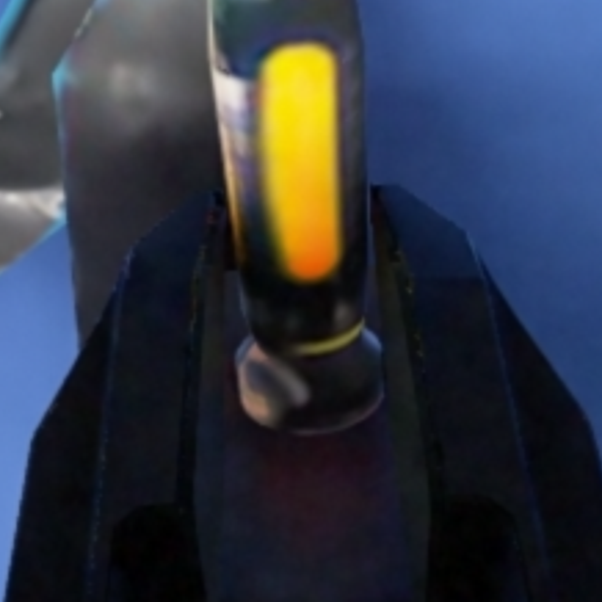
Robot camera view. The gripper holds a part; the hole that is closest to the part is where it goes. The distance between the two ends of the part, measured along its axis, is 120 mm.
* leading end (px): (311, 393)
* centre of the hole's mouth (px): (307, 367)
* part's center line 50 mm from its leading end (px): (284, 77)
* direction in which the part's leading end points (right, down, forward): [0.10, 0.81, 0.59]
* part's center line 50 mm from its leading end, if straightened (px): (291, 76)
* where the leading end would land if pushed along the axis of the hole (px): (313, 427)
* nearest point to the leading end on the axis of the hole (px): (305, 333)
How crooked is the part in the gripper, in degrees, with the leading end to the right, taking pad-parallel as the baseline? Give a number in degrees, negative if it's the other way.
2
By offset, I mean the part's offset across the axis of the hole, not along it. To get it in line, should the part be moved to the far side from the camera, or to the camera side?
To the far side from the camera, 10.8 mm.
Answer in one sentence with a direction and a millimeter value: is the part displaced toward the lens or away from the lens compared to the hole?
It is displaced 10.8 mm toward the lens.
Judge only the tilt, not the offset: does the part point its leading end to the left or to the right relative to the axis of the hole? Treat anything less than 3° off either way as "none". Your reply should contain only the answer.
none
